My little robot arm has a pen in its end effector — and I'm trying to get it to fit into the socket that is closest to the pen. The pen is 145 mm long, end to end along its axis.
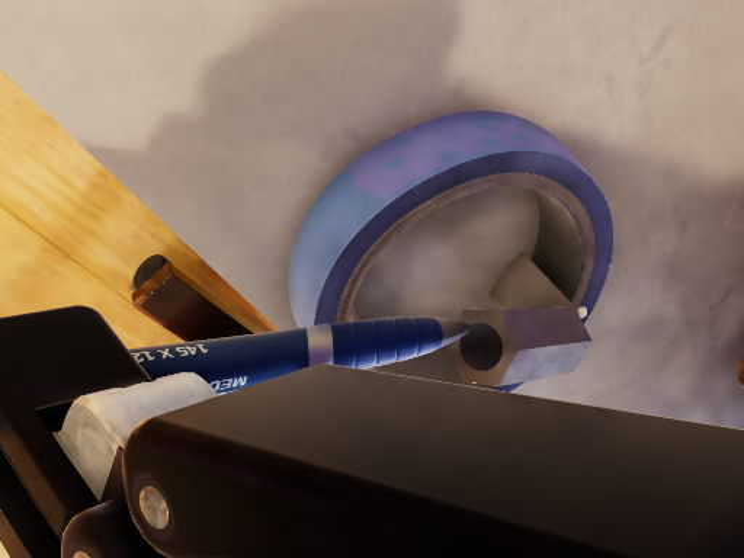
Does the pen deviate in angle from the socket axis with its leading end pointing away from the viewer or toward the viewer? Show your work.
If it were straight, the pen would be seen about 35° from end-on
It's seen about 39° from end-on
Its back end leans 39 - 35 = 4° away from the viewer, so its leading end points toward the viewer
=> toward
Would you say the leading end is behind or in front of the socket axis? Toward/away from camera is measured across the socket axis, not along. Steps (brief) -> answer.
Leading end at (465, 328), socket at (480, 346)
Gap along the axis ≈ 2.7 mm
Pushed straight in, it lands at (471, 327)
Its miss has a component of 7.1 px away from the viewer
Scale that way ≈ 3.19 px/mm
Offset = 7.1 / 3.19 = 2.2 mm
=> behind
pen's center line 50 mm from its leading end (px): (316, 351)
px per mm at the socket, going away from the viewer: 3.2
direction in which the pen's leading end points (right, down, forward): [0.72, -0.05, 0.69]
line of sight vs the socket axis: 34 degrees
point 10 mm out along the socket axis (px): (458, 349)
